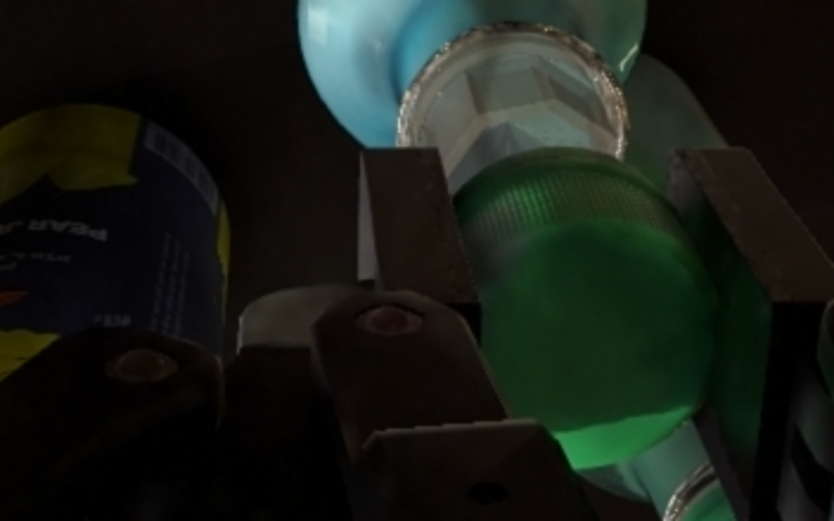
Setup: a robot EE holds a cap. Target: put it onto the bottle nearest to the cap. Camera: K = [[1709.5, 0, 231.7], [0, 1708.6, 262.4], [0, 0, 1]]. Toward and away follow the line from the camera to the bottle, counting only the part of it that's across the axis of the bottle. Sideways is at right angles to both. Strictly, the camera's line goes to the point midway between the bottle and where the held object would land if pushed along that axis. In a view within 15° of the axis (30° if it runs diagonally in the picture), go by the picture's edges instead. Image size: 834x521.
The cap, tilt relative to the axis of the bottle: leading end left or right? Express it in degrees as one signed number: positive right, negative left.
-1
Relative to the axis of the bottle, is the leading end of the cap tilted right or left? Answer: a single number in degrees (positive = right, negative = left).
-1
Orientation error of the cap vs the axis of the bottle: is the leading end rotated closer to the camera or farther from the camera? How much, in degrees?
closer, 1°
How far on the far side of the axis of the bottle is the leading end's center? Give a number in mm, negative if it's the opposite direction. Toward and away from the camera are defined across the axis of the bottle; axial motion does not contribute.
2.2
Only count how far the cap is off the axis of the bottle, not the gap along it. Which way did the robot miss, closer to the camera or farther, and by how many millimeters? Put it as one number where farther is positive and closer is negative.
+2.2 mm
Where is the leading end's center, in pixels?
(551, 263)
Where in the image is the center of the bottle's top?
(532, 193)
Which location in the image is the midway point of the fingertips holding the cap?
(544, 242)
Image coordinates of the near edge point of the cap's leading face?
(512, 153)
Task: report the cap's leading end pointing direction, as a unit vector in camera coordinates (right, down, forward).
[0.01, -0.41, 0.91]
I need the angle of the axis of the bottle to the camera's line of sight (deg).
23°
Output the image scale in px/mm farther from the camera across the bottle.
8.8
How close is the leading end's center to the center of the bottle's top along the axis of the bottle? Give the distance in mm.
12.9 mm
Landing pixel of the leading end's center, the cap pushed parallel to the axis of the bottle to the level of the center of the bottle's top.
(533, 213)
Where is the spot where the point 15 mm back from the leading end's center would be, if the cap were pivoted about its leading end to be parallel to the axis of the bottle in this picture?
(575, 331)
